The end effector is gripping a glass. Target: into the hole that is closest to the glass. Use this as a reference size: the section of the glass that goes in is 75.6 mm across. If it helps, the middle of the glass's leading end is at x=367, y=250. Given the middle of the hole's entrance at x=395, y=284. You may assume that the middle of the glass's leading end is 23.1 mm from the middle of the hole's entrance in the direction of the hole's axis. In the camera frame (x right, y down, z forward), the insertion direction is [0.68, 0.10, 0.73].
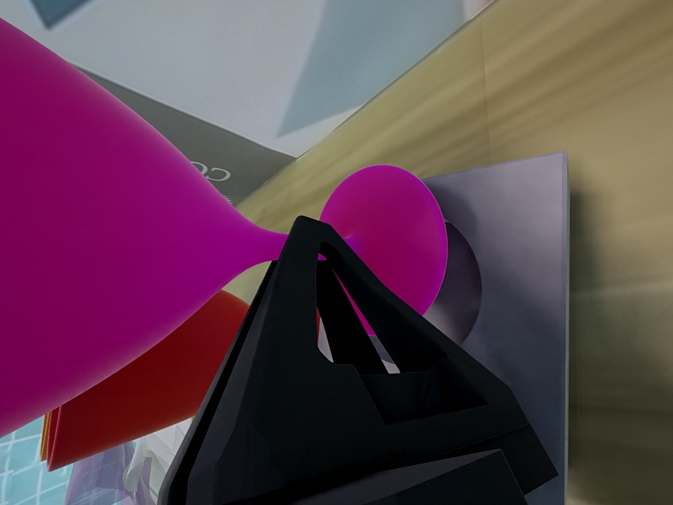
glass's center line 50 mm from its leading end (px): x=266, y=246
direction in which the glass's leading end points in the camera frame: [0.75, 0.02, 0.67]
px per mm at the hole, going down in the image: 2.0
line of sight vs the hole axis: 30 degrees
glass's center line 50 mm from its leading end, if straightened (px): x=274, y=233
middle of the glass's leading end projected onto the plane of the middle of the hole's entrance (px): x=393, y=255
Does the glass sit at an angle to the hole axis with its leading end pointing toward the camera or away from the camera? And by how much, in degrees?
toward, 5 degrees
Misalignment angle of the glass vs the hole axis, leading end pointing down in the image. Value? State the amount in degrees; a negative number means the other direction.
-5
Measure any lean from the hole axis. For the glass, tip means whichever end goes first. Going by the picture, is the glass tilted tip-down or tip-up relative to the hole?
tip-up
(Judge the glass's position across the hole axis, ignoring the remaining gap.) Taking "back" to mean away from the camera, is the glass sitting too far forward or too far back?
too far back
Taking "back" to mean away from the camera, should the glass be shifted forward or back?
forward
